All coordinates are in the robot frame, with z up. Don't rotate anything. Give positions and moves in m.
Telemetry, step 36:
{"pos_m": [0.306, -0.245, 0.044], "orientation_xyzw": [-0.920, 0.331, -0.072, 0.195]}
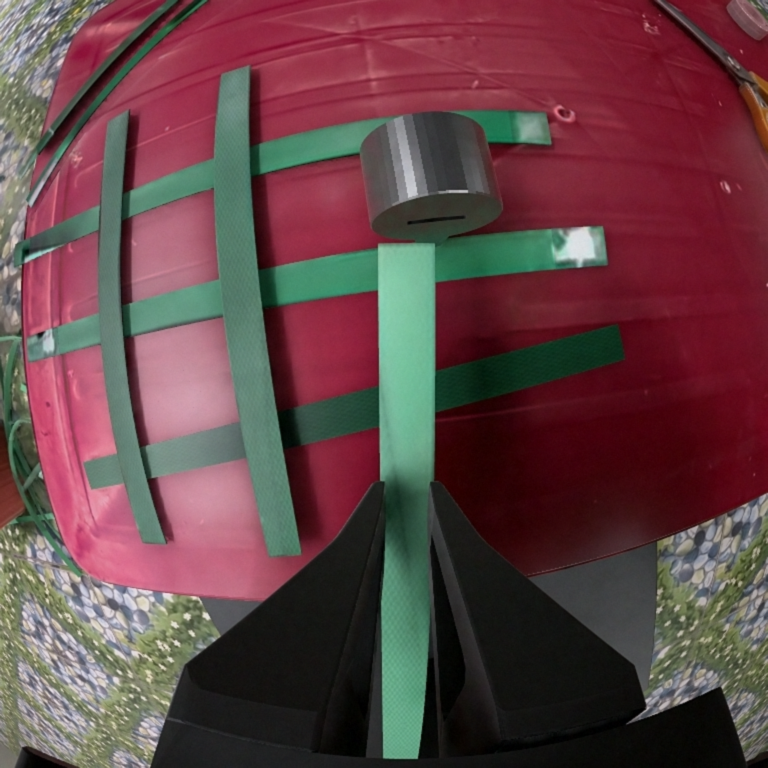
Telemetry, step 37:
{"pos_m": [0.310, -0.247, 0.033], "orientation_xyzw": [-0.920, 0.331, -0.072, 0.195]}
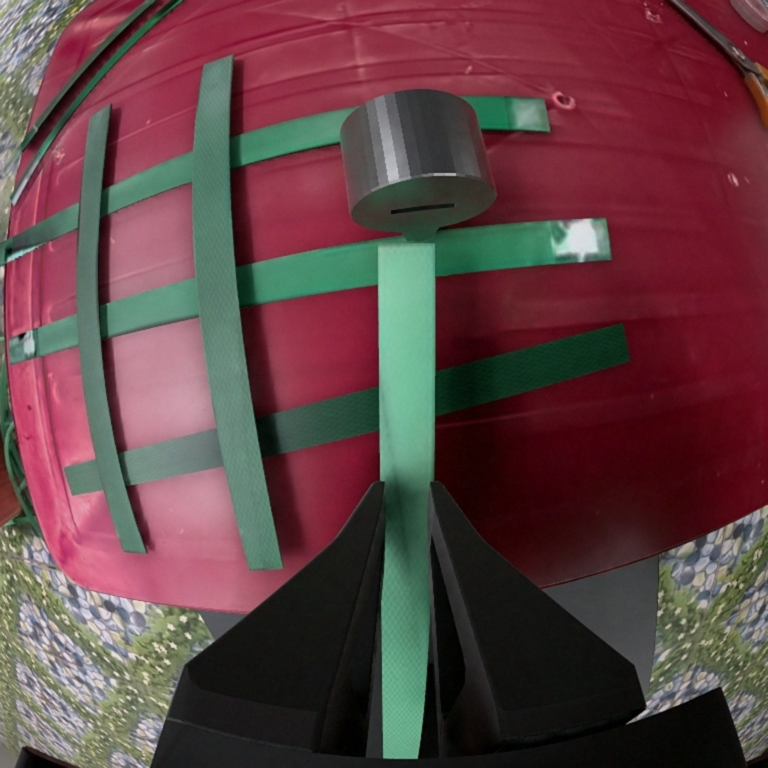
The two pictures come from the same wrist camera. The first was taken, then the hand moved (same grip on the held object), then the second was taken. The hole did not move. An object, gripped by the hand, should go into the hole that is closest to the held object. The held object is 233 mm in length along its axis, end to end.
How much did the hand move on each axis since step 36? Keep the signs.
[0.004, -0.002, -0.011]

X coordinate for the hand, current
0.310 m
